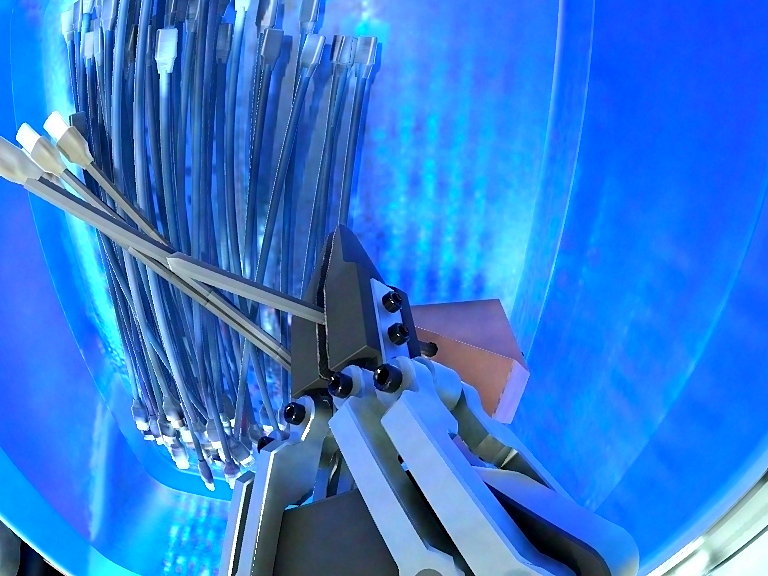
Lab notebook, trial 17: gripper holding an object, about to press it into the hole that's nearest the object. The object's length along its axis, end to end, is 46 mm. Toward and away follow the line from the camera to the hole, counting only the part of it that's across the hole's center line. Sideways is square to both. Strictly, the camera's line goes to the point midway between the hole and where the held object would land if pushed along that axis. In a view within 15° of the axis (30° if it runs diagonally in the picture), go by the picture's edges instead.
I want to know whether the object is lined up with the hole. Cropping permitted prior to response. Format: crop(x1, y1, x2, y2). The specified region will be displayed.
crop(380, 280, 480, 380)
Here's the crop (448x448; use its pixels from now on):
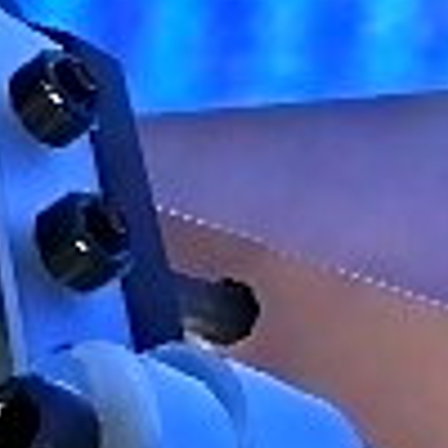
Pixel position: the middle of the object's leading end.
(201, 307)
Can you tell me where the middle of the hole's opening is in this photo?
(226, 312)
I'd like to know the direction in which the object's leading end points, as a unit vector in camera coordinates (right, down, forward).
[0.66, 0.30, 0.69]
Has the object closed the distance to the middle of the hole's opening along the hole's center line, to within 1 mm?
yes
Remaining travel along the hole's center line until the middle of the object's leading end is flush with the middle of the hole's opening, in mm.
0.3 mm
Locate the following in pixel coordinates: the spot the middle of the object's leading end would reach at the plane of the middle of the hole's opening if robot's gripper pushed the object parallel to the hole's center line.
(202, 308)
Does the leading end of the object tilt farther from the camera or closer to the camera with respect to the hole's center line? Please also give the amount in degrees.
Can't tell exactly from this view: probably between 32° closer and 12° farther. A closer look or another angle would help.
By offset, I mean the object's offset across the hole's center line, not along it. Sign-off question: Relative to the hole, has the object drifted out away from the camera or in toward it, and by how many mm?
Out away from the camera, 1.9 mm
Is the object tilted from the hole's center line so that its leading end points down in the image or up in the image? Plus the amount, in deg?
Hard to tell from this view: probably between 26° up and 15° down. I'd look again from closer, or from another side.
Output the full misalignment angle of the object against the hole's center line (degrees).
13
